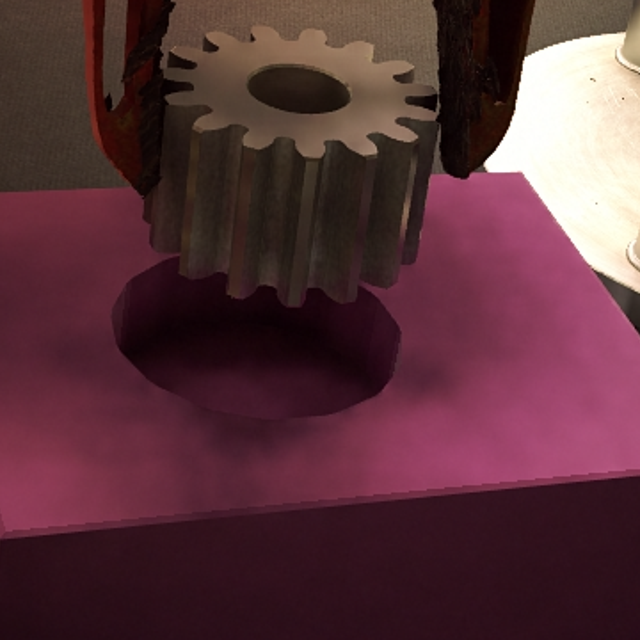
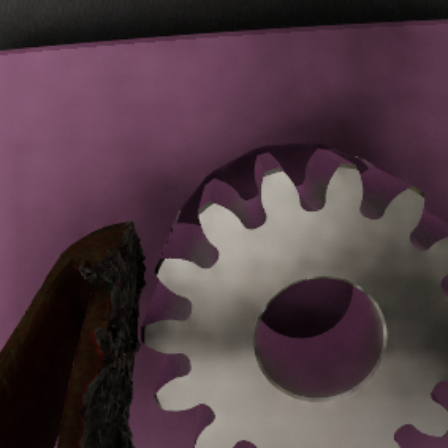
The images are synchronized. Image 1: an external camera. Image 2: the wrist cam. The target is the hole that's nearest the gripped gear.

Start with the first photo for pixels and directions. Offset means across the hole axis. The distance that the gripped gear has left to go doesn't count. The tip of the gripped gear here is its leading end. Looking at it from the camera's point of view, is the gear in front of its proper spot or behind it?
front
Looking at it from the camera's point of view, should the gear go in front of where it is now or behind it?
behind
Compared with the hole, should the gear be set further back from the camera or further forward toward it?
Further back
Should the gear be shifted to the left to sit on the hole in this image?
Yes
